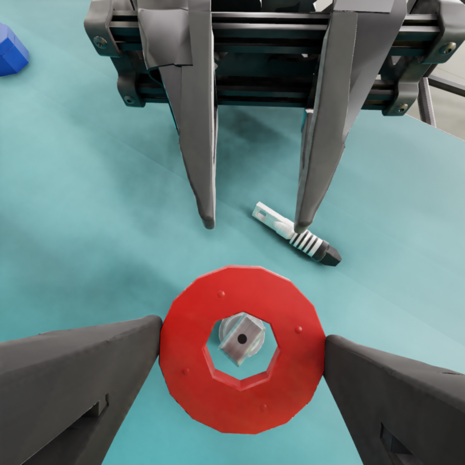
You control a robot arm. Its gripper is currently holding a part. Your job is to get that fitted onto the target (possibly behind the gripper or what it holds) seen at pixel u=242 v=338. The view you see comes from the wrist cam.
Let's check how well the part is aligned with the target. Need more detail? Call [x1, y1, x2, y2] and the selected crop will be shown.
[130, 205, 390, 465]
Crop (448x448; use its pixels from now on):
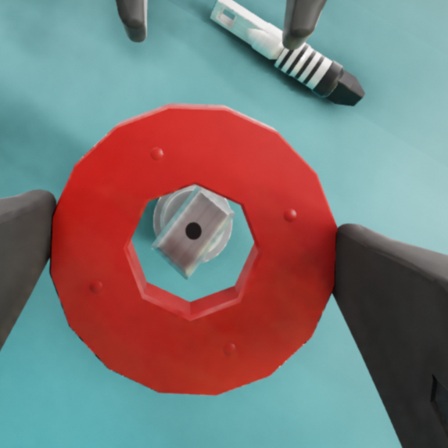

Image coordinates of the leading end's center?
[192, 237]

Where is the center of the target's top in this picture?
[193, 231]

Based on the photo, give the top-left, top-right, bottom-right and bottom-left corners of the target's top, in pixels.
[200, 188], [232, 216], [186, 276], [154, 245]

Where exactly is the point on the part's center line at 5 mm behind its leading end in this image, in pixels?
[192, 251]

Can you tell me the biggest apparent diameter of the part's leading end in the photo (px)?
275 px

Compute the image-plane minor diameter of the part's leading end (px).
267 px

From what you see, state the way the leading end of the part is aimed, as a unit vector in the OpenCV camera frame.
[0.01, 0.01, 1.00]

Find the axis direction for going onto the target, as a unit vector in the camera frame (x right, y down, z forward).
[0.03, 0.32, 0.95]

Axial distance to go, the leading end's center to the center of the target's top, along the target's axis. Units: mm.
Hard to tell when looking along the axis: roughly 6 to 17 mm. A side view would settle it.

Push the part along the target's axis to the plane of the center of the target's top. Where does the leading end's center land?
[192, 232]

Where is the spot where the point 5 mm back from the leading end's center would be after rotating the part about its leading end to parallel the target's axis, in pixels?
[192, 240]

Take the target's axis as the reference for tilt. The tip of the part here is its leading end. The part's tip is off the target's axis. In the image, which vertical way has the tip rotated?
Up

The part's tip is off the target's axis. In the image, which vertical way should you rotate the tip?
Down

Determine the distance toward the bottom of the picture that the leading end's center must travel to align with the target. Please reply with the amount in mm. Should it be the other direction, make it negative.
0

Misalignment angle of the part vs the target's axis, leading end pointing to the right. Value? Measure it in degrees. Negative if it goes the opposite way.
-0.8

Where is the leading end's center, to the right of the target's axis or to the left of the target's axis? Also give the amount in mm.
0 mm

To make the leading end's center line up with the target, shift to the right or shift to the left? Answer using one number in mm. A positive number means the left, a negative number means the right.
0

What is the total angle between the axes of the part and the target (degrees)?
17.9°
